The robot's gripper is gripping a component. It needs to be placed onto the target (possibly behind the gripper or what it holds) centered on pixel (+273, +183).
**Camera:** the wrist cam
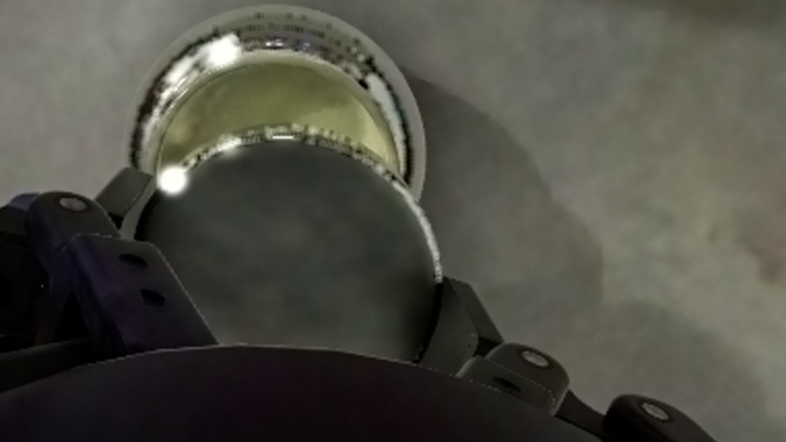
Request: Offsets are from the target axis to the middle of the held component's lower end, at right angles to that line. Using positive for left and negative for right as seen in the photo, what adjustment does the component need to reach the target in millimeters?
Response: +2 mm

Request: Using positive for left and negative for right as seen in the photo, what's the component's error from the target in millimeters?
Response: -2 mm

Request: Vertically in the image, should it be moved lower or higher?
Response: Higher

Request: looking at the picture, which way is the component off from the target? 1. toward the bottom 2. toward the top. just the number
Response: 1

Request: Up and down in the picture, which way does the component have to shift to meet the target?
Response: Up
